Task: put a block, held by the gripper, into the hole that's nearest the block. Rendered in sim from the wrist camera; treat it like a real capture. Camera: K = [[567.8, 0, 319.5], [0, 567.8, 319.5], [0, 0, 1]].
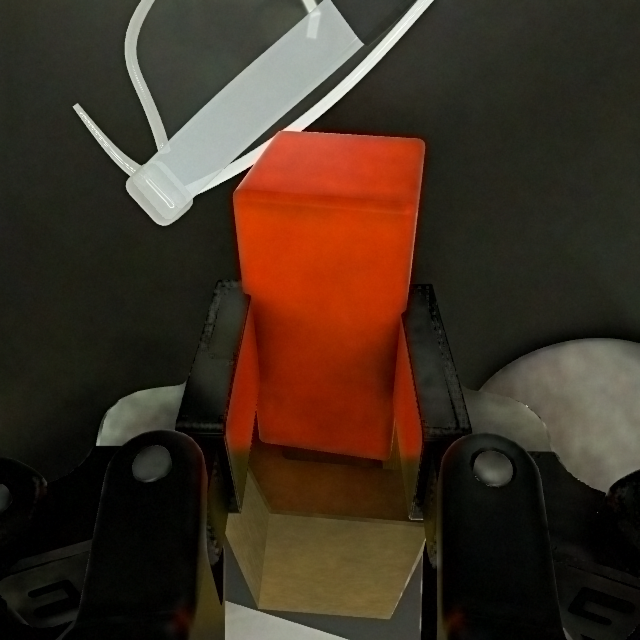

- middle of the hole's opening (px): (348, 413)
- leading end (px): (334, 405)
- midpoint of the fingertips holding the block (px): (325, 318)
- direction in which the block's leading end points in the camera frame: [0.01, 0.79, 0.61]
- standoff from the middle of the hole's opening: 2.5 mm
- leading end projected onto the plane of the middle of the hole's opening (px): (333, 412)
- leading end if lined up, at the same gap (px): (350, 406)
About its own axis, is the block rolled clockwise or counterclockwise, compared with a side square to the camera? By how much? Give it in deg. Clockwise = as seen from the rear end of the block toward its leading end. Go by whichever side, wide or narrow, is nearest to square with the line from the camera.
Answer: clockwise, 9.5 degrees
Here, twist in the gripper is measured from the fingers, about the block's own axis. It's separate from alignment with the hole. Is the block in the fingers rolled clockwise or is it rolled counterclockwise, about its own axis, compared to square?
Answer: clockwise
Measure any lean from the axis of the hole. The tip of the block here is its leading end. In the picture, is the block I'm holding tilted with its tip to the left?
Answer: No
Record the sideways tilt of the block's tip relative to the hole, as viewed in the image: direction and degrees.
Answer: Right, 7.5°
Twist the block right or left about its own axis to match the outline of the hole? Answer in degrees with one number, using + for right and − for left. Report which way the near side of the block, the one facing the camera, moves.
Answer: 9.9
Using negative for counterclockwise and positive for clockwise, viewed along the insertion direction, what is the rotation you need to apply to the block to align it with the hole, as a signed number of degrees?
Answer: -9.9°
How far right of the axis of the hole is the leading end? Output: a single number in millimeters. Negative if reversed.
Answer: -3.7
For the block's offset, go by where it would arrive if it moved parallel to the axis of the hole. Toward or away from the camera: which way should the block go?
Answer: Away from the camera
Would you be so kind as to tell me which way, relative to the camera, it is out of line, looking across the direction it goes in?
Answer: Toward the camera
